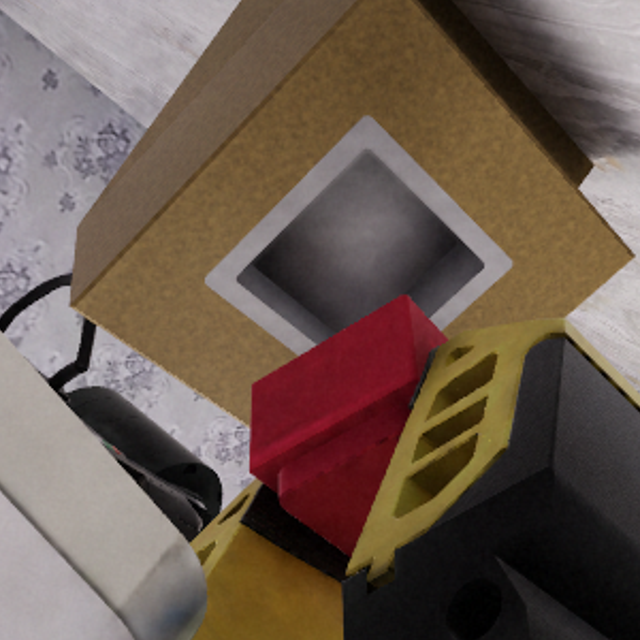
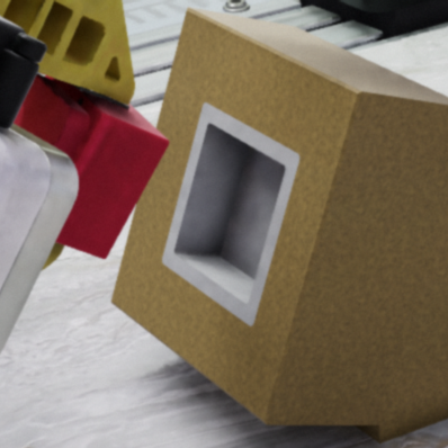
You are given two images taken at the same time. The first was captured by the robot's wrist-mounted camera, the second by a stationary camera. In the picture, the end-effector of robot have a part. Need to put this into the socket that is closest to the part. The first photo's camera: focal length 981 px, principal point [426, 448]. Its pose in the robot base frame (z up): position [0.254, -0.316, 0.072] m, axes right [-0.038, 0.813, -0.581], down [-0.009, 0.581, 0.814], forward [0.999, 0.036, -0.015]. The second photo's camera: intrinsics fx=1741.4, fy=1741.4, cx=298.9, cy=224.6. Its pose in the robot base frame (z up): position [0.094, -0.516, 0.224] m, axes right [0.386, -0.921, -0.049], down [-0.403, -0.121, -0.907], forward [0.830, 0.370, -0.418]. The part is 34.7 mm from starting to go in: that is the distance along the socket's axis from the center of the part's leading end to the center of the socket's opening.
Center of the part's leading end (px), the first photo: [382, 394]
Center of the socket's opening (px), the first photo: [364, 272]
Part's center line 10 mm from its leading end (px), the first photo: [386, 437]
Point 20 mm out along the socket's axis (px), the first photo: [384, 322]
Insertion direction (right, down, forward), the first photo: [-0.23, -0.59, 0.77]
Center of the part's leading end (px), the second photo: [111, 174]
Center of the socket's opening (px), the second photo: [227, 211]
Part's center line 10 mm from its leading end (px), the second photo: [76, 160]
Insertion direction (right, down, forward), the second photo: [0.78, 0.07, 0.62]
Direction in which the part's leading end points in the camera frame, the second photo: [0.73, 0.30, 0.61]
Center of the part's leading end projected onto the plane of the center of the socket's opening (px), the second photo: [230, 186]
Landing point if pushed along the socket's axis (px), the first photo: [347, 297]
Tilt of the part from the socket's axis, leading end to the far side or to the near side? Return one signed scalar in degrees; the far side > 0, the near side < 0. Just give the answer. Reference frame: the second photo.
1
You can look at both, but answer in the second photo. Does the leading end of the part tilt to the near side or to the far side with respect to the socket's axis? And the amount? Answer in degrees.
1° to the far side
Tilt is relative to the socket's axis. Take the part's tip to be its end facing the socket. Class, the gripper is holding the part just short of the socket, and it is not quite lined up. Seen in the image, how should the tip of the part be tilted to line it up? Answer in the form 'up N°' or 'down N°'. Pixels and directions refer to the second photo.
up 13°
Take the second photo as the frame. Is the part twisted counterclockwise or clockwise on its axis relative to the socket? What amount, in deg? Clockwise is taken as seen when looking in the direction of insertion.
6° clockwise
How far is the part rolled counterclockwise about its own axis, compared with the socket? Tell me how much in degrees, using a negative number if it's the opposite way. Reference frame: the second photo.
-6
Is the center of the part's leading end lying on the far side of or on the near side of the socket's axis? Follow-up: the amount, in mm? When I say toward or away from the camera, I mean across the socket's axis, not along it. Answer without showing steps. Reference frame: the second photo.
0.2 mm to the near side
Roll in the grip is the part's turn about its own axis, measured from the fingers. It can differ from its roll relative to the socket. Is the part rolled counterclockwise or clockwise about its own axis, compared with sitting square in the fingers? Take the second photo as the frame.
Clockwise
